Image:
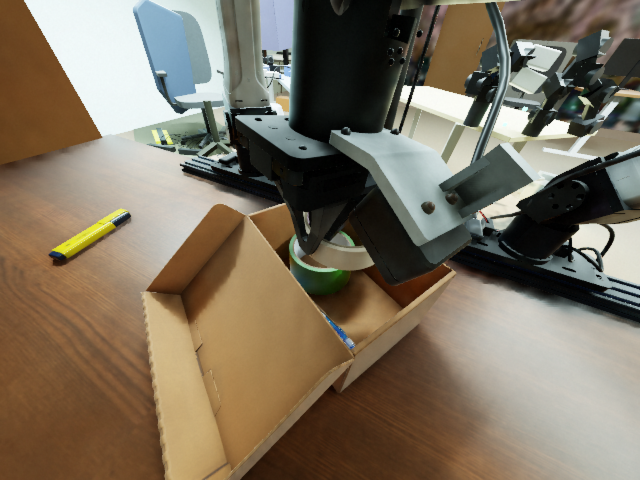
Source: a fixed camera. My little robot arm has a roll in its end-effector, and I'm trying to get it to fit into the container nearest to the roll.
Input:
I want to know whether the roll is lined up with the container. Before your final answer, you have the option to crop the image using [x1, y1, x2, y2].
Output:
[240, 100, 580, 440]
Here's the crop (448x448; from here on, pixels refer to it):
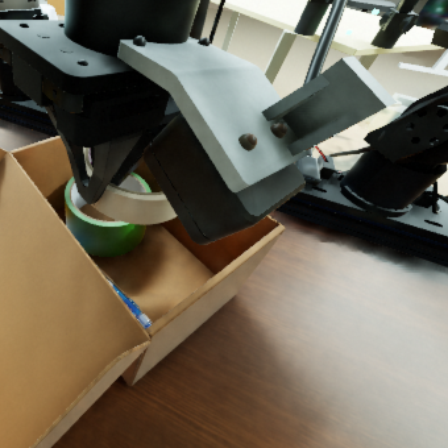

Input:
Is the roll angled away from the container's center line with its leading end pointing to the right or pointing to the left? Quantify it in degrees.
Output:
Left, 1°

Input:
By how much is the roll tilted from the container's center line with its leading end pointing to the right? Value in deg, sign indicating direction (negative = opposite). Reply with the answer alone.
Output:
-1

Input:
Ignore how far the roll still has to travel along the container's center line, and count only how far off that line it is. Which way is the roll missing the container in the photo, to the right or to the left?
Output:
It's missing it to the right.

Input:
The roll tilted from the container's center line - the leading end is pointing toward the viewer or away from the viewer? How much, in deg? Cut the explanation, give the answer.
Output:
Away, 1°

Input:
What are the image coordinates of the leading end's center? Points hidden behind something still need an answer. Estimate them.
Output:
(135, 179)

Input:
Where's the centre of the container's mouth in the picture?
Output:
(131, 186)

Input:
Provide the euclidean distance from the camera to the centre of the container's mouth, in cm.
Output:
23.6 cm

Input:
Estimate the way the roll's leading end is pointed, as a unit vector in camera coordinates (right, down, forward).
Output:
[-0.08, 0.72, 0.69]

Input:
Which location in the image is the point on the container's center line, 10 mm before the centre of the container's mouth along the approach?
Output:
(133, 177)

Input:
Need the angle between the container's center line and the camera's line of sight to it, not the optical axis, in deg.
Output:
48°

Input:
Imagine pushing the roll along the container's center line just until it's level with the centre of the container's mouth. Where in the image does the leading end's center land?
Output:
(134, 188)
